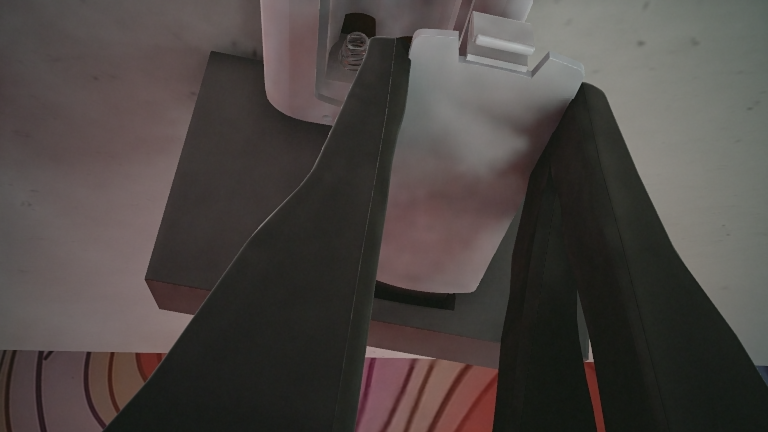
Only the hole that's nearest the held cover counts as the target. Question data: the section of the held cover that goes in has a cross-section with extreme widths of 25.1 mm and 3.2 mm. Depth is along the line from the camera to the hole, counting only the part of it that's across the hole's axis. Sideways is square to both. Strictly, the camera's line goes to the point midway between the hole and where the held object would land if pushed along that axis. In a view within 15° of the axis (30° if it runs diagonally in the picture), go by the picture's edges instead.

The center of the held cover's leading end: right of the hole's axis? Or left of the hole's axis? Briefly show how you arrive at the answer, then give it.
Leading end at [411, 284], hole at [392, 287]
Gap along the axis ≈ 8.7 mm
Pushed straight in, it lands at [404, 296]
Its miss has a component of 14.9 px right
Scale that way ≈ 4.68 px/mm
Offset = 14.9 / 4.68 = 3.2 mm
=> right
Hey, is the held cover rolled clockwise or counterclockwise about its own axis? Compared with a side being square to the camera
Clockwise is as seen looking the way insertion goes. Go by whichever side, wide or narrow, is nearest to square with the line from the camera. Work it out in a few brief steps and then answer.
Across its leading end, its midline runs from [367, 276] to [454, 292]
Square to the camera, that would run from [369, 268] to [453, 300]
So it's rolled about 13° counterclockwise
=> counterclockwise
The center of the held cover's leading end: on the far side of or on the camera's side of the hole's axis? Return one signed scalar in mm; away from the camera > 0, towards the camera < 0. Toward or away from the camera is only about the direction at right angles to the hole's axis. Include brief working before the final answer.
Leading end at [411, 284], hole at [392, 287]
Gap along the axis ≈ 8.7 mm
Pushed straight in, it lands at [404, 296]
Its miss has a component of 2.4 px towards the camera
Scale that way ≈ 4.43 px/mm
Offset = 2.4 / 4.43 = 0.5 mm
=> -0.5
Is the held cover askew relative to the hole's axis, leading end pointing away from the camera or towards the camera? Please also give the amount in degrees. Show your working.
If it were straight, the held cover would be seen about 20° from end-on
It's seen about 36° from end-on
Its tail end leans 36 - 20 = 16° away from the camera, so its leading end points towards the camera
=> towards, 16°
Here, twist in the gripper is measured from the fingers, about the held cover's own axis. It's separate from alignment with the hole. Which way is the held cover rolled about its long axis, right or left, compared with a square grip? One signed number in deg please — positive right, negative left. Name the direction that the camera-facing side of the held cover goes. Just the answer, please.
+1
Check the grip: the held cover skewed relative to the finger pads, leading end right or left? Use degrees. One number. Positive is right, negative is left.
0
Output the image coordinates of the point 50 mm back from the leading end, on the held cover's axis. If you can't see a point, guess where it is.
[479, 105]
